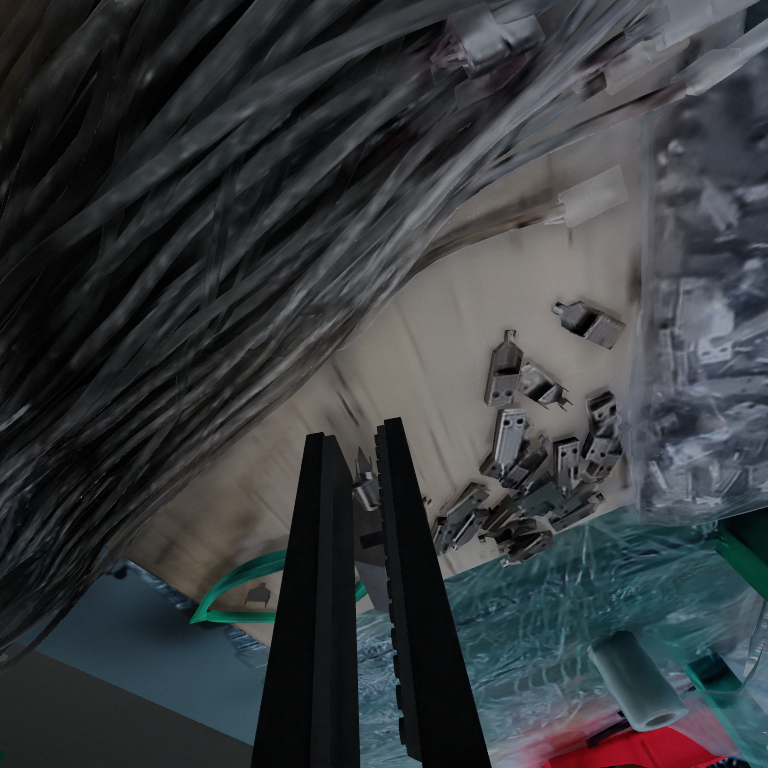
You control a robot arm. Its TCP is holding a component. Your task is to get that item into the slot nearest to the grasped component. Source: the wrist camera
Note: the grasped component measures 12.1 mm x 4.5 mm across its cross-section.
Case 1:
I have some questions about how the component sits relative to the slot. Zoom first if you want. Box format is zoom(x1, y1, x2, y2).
zoom(330, 400, 520, 590)
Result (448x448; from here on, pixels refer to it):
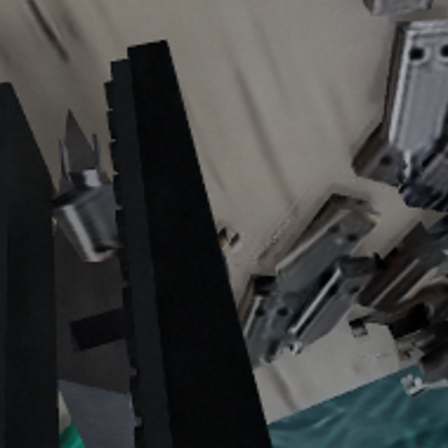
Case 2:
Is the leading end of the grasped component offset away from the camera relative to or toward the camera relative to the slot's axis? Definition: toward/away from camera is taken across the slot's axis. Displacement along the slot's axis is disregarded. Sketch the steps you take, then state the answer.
Leading end at (122, 240), slot at (112, 325)
Gap along the axis ≈ 11.7 mm
Pushed straight in, it lands at (137, 287)
Its miss has a component of 26.1 px away from the camera
Scale that way ≈ 5.71 px/mm
Offset = 26.1 / 5.71 = 4.6 mm
Answer: away
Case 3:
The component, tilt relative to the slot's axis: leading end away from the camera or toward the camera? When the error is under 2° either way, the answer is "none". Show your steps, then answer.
If it were straight, the component would be seen about 38° from end-on
It's seen about 18° from end-on
Its back end leans 38 - 18 = 20° toward the camera, so its leading end points away from the camera
Answer: away
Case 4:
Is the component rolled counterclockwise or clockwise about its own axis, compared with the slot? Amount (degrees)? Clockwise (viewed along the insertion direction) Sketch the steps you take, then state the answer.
Across its leading end, its midline runs from (82, 248) to (162, 233)
Matched to the slot, that would run from (82, 252) to (161, 229)
So it's rolled about 6° clockwise
Answer: clockwise, 6°
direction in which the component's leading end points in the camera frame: [0.14, 0.54, 0.83]
